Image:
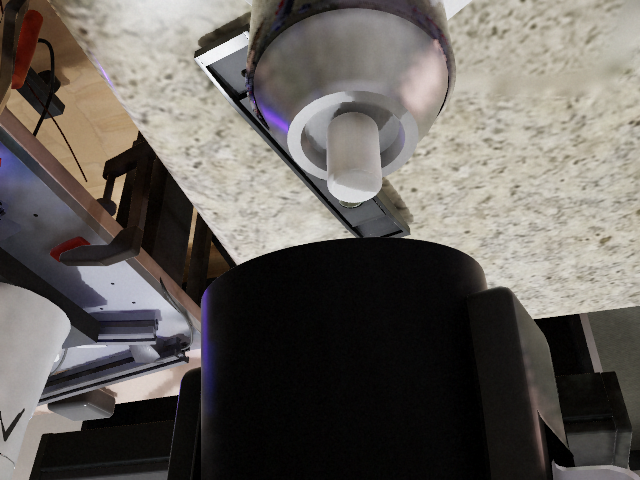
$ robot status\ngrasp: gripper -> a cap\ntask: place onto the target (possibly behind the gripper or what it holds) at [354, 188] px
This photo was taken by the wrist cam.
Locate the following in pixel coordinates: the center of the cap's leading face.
(343, 299)
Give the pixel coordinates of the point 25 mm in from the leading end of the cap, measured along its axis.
(358, 439)
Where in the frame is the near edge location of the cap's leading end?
(341, 236)
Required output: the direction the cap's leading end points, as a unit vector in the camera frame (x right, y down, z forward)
[-0.09, -0.89, 0.44]
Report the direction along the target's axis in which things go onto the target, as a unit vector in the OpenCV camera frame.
[0.00, -0.82, 0.58]
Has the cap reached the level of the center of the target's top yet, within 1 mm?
No
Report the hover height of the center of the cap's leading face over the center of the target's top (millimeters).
30.2 mm
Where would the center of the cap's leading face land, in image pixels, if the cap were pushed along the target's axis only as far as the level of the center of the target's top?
(339, 174)
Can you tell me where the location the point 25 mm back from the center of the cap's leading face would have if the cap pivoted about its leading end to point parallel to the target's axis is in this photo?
(346, 434)
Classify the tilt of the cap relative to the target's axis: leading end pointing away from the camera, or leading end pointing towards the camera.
Towards
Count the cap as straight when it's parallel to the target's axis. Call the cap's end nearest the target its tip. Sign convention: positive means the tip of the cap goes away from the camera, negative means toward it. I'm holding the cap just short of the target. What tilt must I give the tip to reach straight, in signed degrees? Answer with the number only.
9
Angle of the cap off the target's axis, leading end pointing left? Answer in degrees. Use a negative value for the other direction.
4
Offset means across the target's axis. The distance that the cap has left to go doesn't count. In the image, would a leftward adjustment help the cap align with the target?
No
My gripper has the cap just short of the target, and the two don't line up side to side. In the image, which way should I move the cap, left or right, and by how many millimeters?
Right, 3.0 mm
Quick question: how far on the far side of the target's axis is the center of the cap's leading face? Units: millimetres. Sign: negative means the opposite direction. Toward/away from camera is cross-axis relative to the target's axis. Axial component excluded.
-4.5
